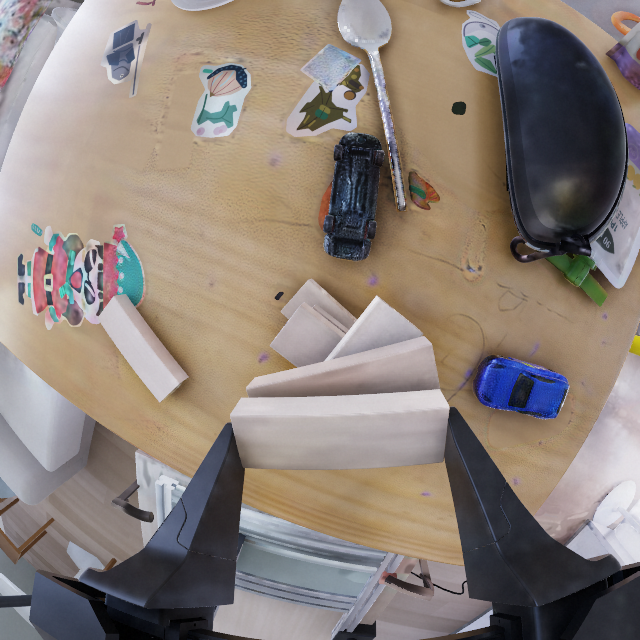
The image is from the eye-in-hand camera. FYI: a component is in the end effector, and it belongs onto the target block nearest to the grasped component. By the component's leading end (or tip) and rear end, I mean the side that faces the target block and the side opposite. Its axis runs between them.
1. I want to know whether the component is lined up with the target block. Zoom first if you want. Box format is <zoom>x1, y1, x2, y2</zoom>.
<zoom>180, 190, 570, 580</zoom>
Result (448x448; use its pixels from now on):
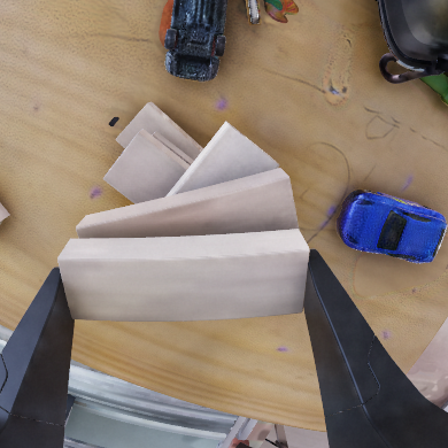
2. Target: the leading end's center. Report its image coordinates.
(184, 267)
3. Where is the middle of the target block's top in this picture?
(187, 237)
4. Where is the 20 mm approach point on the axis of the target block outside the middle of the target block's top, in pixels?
(186, 263)
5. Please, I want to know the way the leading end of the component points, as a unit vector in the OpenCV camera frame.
[0.08, -0.24, 0.97]
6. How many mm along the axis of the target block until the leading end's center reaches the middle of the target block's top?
5.1 mm
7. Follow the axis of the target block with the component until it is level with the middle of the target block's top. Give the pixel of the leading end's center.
(185, 260)
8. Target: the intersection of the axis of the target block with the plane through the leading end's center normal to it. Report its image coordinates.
(187, 243)
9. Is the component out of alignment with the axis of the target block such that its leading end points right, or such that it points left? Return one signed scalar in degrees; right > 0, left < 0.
-1
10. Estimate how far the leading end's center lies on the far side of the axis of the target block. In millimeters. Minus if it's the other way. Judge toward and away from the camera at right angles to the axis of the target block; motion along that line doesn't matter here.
8.9
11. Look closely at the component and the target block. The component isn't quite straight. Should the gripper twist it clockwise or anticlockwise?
anticlockwise
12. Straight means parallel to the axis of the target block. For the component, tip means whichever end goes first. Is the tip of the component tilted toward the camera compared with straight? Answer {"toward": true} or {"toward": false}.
{"toward": true}
